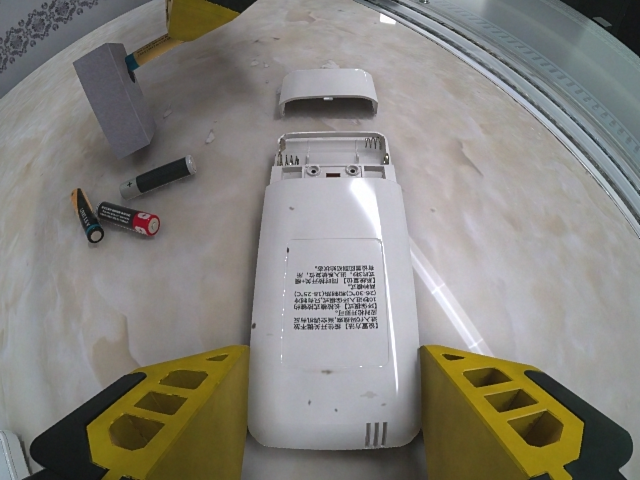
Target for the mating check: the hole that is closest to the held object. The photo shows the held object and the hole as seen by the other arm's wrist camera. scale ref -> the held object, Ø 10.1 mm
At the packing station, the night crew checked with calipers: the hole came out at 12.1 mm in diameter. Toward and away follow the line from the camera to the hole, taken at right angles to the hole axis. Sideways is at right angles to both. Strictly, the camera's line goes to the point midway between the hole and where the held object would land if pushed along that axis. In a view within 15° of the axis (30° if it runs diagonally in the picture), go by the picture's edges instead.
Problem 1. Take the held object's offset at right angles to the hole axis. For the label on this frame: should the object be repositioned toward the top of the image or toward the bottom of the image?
Bottom

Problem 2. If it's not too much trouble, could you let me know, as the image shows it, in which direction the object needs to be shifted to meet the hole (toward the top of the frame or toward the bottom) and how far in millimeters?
Toward the bottom of the frame, 6 mm

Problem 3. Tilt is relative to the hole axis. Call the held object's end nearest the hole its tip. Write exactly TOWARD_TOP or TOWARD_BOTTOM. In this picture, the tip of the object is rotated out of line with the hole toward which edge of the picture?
TOWARD_BOTTOM

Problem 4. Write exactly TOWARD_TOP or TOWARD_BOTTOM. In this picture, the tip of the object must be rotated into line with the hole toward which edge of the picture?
TOWARD_TOP
